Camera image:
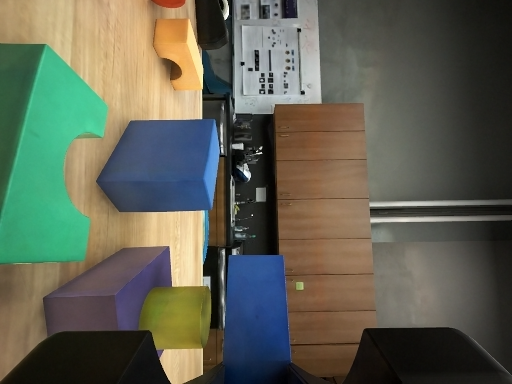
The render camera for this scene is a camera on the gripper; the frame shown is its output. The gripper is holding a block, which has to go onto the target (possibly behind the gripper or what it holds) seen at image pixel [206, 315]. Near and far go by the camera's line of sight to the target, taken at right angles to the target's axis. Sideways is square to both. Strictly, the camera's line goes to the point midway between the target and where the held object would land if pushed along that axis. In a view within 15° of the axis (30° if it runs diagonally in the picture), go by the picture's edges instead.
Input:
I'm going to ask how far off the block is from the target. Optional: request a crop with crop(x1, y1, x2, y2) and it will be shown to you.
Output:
crop(130, 174, 340, 384)
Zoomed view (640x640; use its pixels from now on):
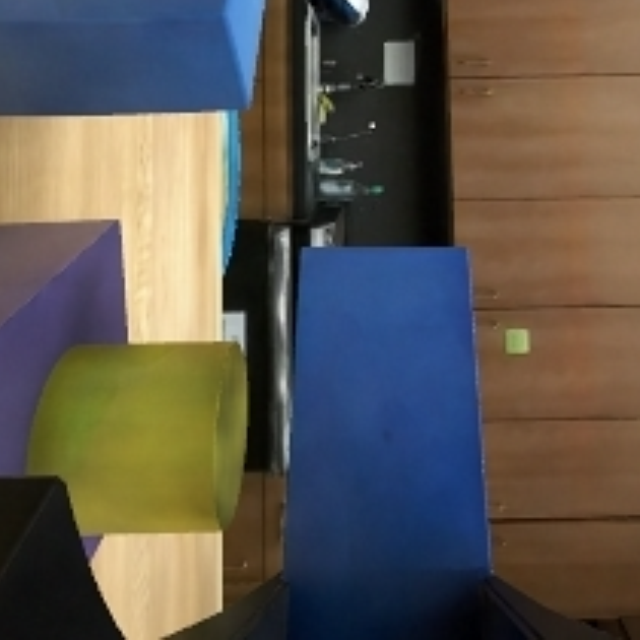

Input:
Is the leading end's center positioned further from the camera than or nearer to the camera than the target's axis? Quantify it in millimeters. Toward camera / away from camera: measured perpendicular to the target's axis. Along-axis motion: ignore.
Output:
Hard to tell from this view: somewhere between 6.0 mm nearer and 9.0 mm further. A closer look or another angle would help.

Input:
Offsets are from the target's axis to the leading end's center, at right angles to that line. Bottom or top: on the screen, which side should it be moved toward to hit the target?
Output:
top

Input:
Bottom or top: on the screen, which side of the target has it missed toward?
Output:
bottom

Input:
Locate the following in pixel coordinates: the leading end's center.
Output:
(305, 455)

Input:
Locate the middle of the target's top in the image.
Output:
(233, 430)

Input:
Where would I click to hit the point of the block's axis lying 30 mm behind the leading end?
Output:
(435, 454)

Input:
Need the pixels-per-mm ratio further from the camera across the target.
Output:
0.8

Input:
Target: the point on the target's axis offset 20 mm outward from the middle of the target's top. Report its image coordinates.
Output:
(321, 428)

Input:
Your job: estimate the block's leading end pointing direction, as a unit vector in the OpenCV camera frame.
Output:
[-1.00, 0.00, -0.01]

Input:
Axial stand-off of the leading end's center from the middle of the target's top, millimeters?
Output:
16.0 mm

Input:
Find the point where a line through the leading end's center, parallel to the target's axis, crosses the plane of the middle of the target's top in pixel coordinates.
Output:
(236, 457)
